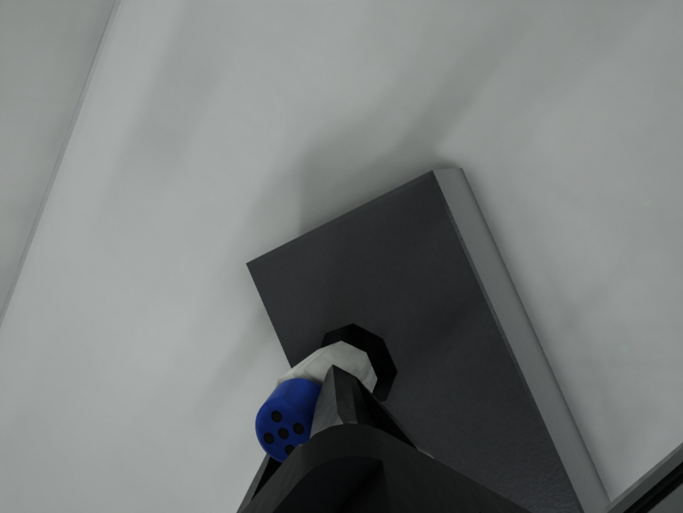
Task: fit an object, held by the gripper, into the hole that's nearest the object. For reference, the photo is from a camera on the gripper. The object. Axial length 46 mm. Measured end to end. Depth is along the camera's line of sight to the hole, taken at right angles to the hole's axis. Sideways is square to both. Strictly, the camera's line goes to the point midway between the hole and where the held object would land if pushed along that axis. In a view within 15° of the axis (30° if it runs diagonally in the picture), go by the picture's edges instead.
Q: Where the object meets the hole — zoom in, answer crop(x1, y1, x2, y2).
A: crop(240, 273, 480, 513)
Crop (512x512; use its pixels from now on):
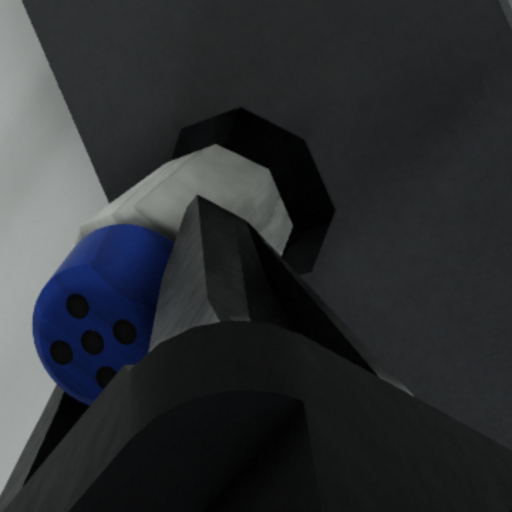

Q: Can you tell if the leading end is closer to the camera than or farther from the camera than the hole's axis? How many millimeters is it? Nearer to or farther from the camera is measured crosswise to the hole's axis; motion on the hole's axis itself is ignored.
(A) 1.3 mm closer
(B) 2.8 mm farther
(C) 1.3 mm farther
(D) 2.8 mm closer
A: B

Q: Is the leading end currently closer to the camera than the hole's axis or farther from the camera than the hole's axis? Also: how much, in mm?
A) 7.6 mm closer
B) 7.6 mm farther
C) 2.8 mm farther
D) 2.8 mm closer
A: C

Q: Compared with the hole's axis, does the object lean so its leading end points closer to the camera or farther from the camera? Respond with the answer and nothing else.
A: farther

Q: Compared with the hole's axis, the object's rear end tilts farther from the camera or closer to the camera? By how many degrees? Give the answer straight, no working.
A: 8° closer
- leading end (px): (221, 216)
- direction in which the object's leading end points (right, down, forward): [0.33, -0.10, 0.94]
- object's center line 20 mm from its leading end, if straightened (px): (159, 270)
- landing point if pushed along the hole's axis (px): (232, 207)
